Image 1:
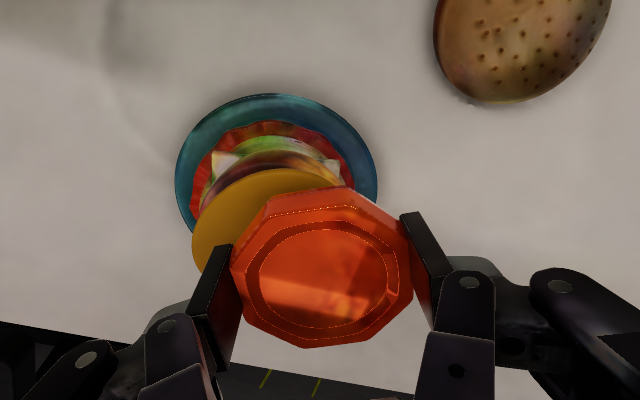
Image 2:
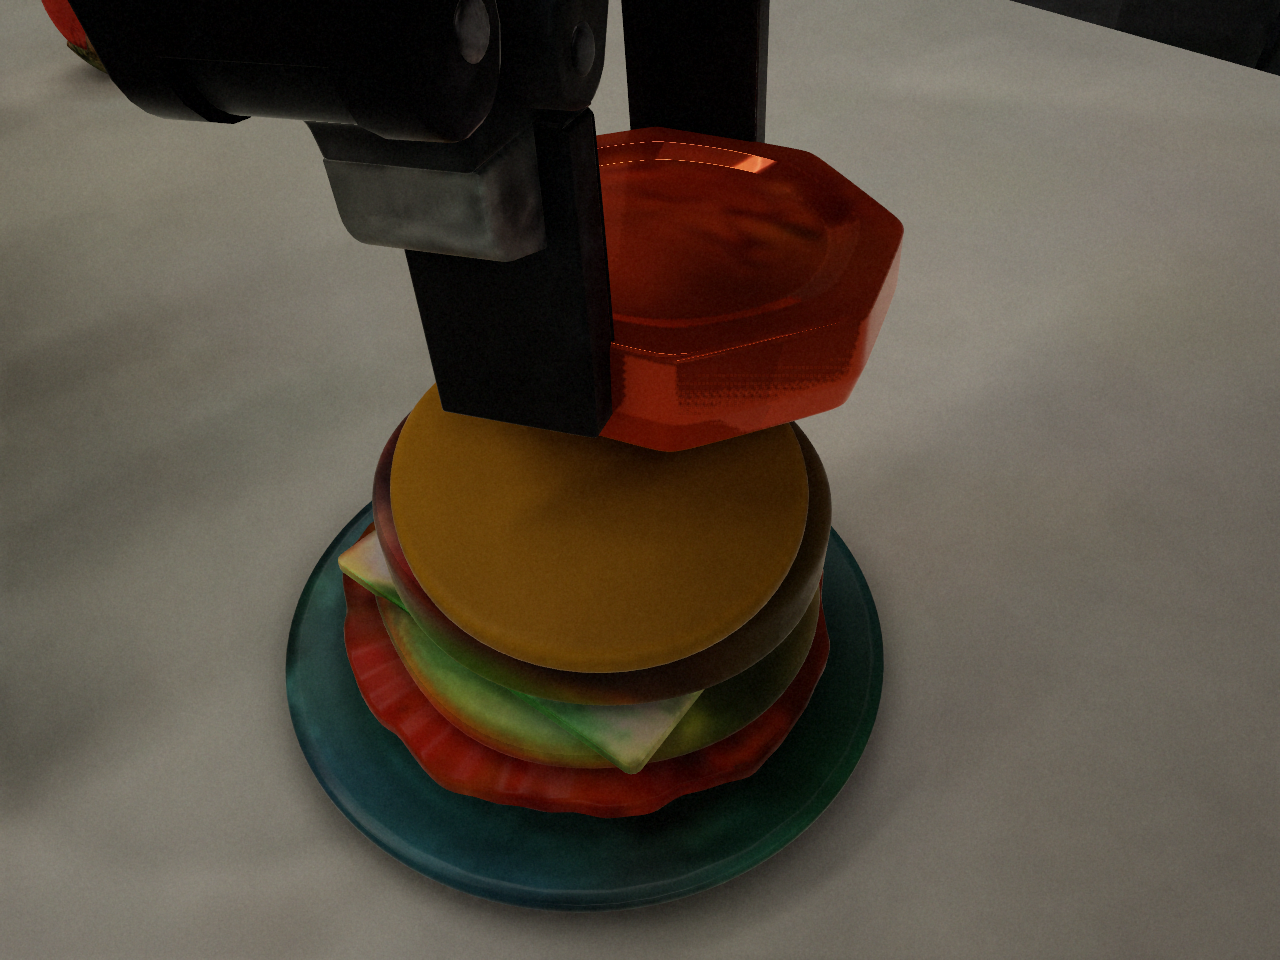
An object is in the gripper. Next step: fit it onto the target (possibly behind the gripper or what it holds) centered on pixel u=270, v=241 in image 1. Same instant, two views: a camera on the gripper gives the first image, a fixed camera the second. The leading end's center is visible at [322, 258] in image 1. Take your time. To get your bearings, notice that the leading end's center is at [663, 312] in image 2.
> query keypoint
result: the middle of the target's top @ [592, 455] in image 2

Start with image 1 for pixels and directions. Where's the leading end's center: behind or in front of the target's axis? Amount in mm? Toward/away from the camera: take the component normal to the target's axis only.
in front, 2.1 mm

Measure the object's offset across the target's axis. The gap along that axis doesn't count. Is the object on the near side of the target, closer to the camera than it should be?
Yes

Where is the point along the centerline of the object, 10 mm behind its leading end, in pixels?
[323, 276]

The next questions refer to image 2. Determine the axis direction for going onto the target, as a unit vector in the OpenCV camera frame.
[-0.02, 0.74, 0.68]

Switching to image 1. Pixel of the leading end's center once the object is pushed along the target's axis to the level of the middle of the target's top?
[321, 239]

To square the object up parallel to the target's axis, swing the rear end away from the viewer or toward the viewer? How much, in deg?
away, 0.4°

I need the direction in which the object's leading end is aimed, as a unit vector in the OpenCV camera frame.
[-0.03, -0.48, 0.88]

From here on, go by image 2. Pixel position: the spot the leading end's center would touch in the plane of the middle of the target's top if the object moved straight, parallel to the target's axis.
[660, 381]

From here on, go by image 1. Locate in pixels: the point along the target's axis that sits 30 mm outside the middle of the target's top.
[263, 293]

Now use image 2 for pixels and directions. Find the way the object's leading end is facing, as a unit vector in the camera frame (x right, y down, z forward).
[-0.01, 0.74, 0.68]

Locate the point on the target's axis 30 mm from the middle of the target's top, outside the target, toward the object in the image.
[589, 270]

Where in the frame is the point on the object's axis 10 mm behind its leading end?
[665, 252]

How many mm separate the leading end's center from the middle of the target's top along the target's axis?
12.7 mm

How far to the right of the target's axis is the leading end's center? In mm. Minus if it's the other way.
10.0

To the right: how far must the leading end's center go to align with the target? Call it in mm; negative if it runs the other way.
-10.0
